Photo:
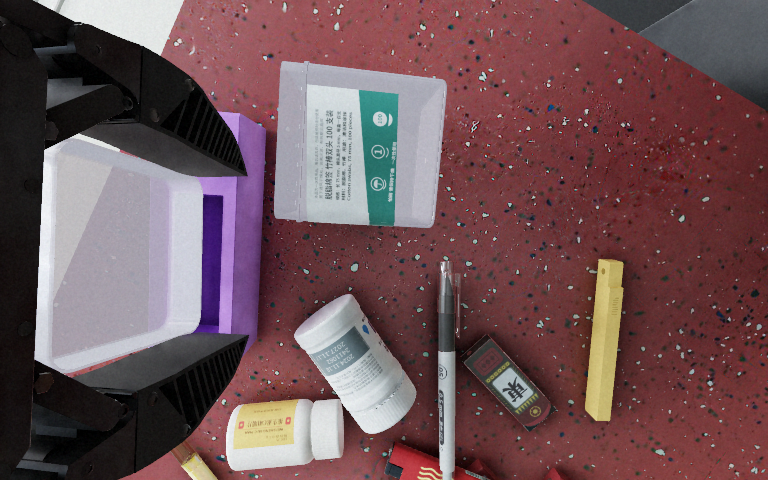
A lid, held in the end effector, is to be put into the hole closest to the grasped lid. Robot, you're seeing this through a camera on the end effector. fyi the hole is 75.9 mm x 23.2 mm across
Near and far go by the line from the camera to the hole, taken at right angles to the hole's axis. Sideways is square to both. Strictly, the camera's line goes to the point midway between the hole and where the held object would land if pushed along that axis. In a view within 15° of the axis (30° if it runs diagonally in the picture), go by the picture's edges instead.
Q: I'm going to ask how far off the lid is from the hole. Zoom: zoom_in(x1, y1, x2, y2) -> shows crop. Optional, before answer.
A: zoom_in(0, 90, 350, 440)
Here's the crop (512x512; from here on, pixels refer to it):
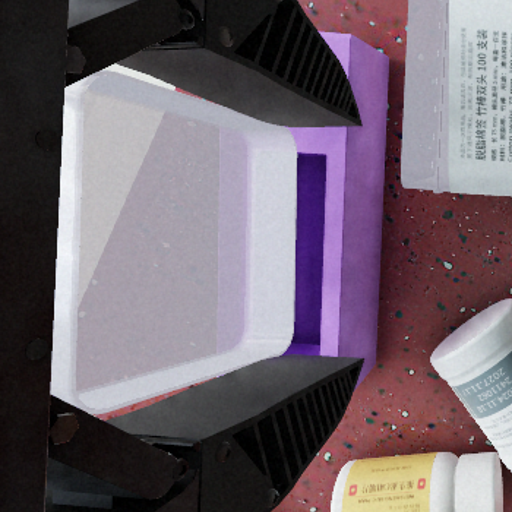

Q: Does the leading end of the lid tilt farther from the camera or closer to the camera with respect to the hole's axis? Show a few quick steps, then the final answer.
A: Leading end at x=271, y=240
50 mm back along its center line: x=136, y=240
If it were straight, that would be at x=170, y=273
The difference has a component of 19.4 px farther from the camera
At about 4.25 px/mm, that's 19.4 / 4.25 = 4.6 mm
Its back end leans asin(4.6 / 50) = 5° that way, so its leading end points closer to the camera
=> Closer

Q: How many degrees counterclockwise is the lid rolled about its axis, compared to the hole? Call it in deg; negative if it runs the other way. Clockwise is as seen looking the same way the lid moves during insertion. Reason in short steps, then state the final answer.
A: Across its leading end, its midline runs from x=269, y=339 to x=273, y=141
Matched to the hole, that would run from x=261, y=339 to x=281, y=142
So it's rolled about 5° counterclockwise
=> 5

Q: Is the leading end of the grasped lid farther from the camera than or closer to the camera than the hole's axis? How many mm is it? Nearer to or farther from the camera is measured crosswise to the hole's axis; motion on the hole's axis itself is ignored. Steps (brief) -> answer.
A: Leading end at x=271, y=240, hole at x=288, y=263
Gap along the axis ≈ 11.9 mm
Pushed straight in, it lands at x=287, y=234
Its miss has a component of 10.4 px closer to the camera
Scale that way ≈ 2.92 px/mm
Offset = 10.4 / 2.92 = 3.6 mm
=> Closer, 3.6 mm

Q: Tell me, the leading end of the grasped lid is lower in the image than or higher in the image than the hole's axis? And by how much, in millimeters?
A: Higher, 9.0 mm

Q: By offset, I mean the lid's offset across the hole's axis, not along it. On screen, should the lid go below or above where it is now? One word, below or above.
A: below

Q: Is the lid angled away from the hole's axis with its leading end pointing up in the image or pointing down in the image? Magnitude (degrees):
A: Down, 11 degrees

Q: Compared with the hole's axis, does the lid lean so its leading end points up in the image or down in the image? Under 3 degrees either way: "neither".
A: Down
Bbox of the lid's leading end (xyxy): [244, 141, 297, 340]
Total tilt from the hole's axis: 13 degrees
